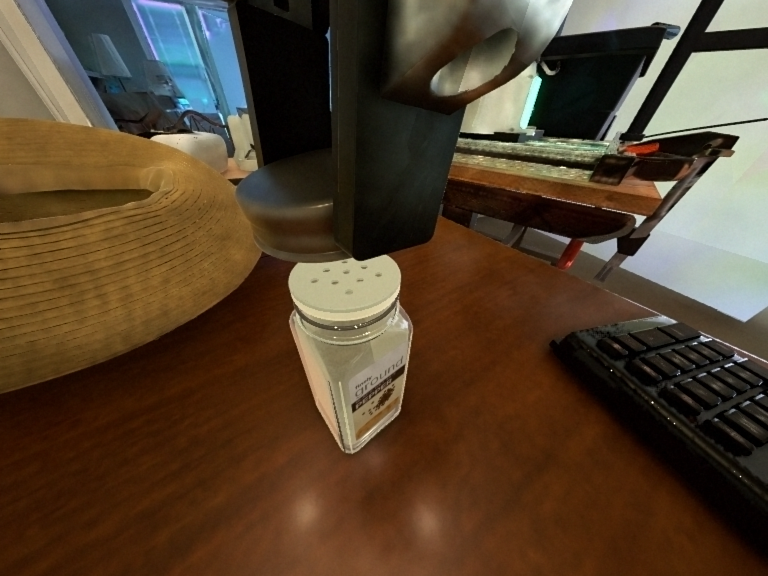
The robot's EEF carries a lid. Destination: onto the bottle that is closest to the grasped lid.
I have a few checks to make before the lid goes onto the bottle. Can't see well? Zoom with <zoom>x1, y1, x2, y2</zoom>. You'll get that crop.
<zoom>210, 80, 500, 370</zoom>
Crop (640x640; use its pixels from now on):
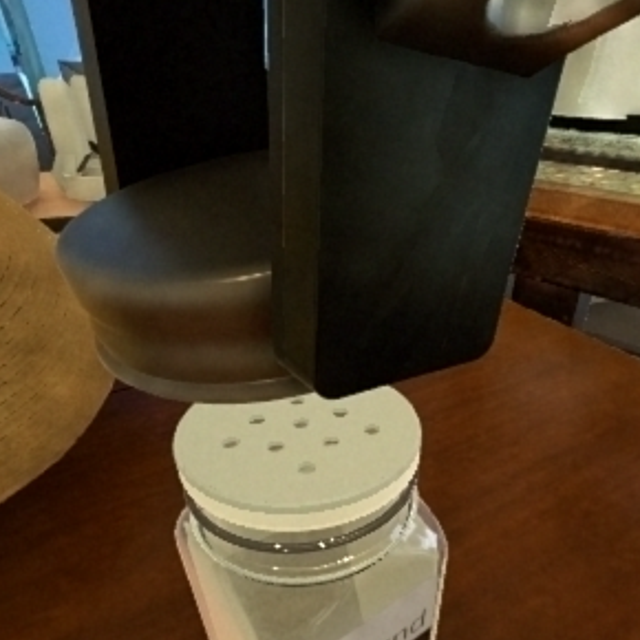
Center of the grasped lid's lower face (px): (281, 296)
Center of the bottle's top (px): (300, 422)
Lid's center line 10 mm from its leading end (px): (260, 214)
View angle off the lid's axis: 65.0°
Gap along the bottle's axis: 22.7 mm
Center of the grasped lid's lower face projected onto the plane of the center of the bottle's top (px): (295, 440)

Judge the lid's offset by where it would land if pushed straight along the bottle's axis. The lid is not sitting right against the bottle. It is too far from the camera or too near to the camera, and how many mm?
Too near to the camera, by 4.7 mm.

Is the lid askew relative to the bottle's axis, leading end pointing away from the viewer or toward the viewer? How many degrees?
5.3° away

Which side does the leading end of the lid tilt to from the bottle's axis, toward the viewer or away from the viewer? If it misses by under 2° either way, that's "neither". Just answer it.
Away

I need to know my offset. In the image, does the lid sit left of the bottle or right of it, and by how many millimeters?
Left of it, 1.0 mm

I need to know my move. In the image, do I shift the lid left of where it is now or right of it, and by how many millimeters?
Right of it, 1.0 mm

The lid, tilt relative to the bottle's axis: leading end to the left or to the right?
Right

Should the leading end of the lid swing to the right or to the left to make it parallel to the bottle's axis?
Left
